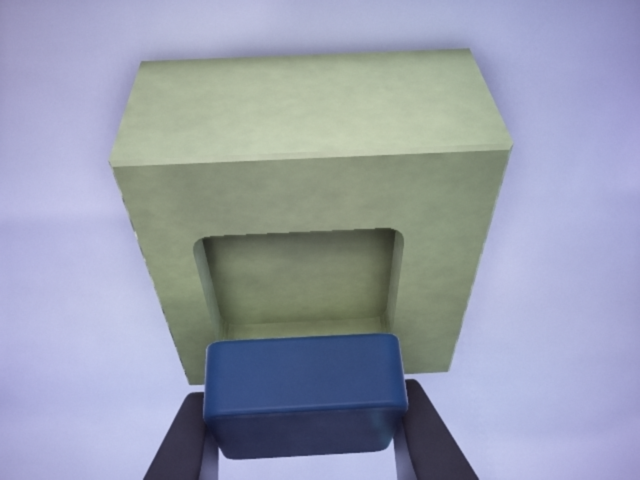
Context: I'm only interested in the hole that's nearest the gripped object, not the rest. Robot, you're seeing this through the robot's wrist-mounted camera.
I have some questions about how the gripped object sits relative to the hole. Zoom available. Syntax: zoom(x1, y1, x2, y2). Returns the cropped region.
zoom(120, 140, 460, 480)
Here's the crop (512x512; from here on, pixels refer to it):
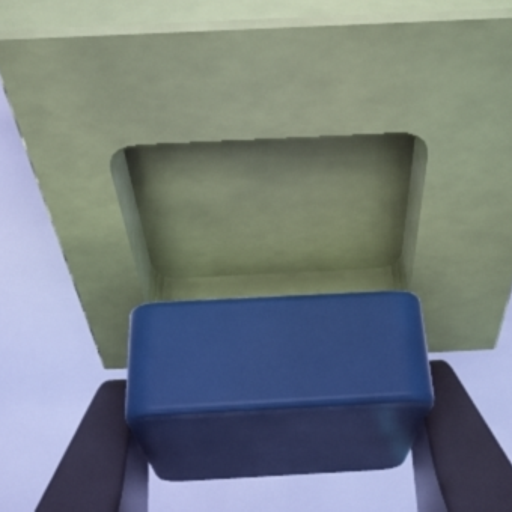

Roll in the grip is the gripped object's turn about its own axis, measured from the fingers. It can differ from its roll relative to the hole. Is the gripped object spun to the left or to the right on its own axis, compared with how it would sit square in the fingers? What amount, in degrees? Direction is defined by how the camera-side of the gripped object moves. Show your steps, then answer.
Across its leading end, its midline runs from [145, 352] to [405, 339]
Square in the fingers, that would run from [146, 353] to [406, 338]
So it's rolled about 1° to the right
Final answer: right, 1°

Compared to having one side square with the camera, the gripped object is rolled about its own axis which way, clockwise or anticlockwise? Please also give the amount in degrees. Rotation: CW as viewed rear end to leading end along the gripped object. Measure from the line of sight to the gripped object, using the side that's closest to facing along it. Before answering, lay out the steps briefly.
Across its leading end, its midline runs from [145, 352] to [405, 339]
Square to the camera, that would run from [145, 352] to [406, 338]
So it's rolled about 1° clockwise
Final answer: clockwise, 1°

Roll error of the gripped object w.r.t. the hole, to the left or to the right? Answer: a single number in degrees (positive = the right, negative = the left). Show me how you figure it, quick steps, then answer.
Across its leading end, its midline runs from [145, 352] to [405, 339]
Matched to the hole, that would run from [146, 353] to [406, 338]
So it's rolled about 1° to the right
Final answer: 1

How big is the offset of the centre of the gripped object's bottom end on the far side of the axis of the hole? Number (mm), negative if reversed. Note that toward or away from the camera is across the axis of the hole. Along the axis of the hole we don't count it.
12.1

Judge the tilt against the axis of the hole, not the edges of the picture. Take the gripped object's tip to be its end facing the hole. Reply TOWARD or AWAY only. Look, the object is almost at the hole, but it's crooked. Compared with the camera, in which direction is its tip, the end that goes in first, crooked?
TOWARD

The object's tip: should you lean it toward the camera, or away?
away

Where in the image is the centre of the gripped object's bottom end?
[276, 345]

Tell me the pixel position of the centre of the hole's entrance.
[274, 239]

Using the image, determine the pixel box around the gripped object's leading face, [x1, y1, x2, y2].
[125, 287, 423, 391]

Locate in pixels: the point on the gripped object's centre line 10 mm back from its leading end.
[280, 428]

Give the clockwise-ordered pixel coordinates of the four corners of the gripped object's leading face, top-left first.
[125, 301], [423, 287], [391, 379], [161, 391]

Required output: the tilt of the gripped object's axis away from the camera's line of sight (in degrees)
70°

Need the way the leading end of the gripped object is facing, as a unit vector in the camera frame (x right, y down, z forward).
[-0.06, -0.84, 0.54]

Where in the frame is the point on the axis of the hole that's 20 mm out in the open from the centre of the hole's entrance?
[279, 395]

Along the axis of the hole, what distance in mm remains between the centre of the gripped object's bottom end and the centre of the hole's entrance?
7.0 mm

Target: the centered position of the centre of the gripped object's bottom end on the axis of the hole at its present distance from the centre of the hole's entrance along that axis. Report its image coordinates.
[276, 288]

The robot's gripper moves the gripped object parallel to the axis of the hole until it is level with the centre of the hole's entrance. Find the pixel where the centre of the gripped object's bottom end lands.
[275, 297]
